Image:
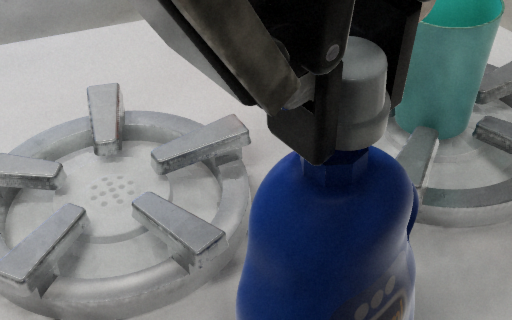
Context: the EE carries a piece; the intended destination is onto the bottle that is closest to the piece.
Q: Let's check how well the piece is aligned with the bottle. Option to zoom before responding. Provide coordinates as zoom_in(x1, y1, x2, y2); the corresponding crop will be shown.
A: zoom_in(240, 30, 420, 210)
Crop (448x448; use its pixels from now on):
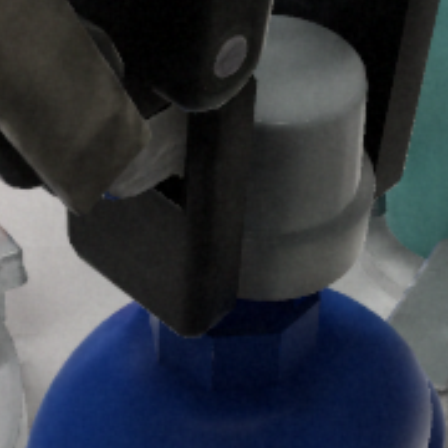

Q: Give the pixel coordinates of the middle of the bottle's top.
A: [234, 283]

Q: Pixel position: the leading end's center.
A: [257, 225]

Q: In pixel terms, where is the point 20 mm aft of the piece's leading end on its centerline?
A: [274, 92]

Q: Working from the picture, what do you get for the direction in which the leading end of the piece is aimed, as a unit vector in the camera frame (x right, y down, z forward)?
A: [-0.01, 0.68, 0.73]

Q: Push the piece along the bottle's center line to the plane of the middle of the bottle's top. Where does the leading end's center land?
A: [255, 251]

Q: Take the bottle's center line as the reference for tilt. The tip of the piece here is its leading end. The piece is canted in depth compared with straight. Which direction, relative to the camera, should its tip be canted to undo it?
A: Toward the camera

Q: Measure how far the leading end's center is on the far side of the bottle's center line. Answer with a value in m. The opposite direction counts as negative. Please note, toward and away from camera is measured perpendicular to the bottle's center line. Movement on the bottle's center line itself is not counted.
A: 0.0062

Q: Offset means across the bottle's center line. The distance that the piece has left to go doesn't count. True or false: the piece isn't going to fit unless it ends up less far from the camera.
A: True
